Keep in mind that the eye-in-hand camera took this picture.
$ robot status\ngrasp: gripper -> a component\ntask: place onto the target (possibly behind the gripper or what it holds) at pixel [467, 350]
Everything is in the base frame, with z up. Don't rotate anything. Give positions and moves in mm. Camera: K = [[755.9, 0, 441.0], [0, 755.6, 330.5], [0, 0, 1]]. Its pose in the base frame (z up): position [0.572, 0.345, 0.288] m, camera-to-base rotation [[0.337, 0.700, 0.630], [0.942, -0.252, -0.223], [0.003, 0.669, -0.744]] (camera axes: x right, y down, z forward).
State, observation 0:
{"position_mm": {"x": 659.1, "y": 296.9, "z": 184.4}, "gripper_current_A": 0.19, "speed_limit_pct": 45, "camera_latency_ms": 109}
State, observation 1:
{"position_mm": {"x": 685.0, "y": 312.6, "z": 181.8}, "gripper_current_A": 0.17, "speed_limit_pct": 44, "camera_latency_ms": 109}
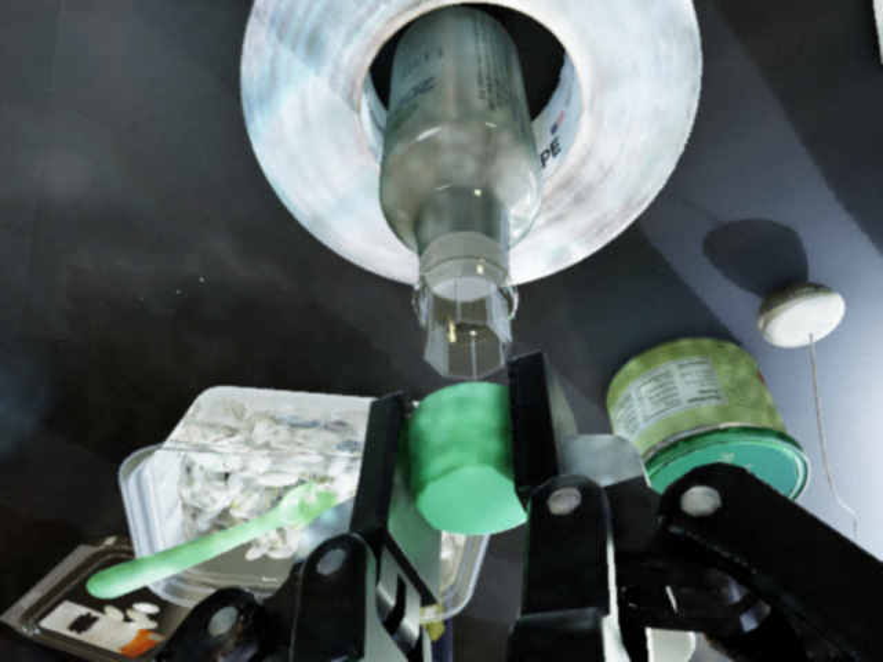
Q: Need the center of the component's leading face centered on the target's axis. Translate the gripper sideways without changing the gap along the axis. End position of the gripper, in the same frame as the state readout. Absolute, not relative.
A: {"x": 688.4, "y": 311.4, "z": 181.8}
